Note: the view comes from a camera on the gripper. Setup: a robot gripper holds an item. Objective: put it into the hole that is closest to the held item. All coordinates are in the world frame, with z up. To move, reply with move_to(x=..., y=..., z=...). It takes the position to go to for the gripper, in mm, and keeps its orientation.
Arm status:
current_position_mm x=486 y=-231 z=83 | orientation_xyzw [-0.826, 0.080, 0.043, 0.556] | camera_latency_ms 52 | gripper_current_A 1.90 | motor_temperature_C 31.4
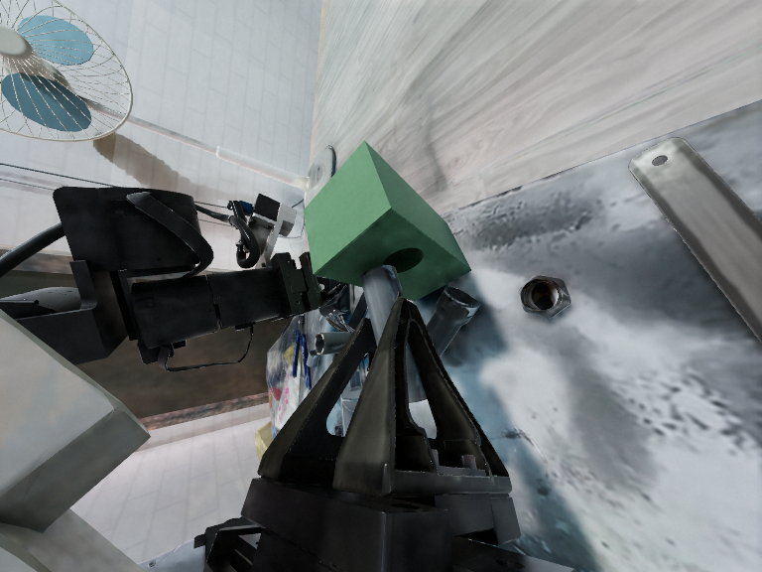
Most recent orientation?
[-0.826, 0.080, 0.043, 0.556]
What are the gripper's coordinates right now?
x=486 y=-231 z=83
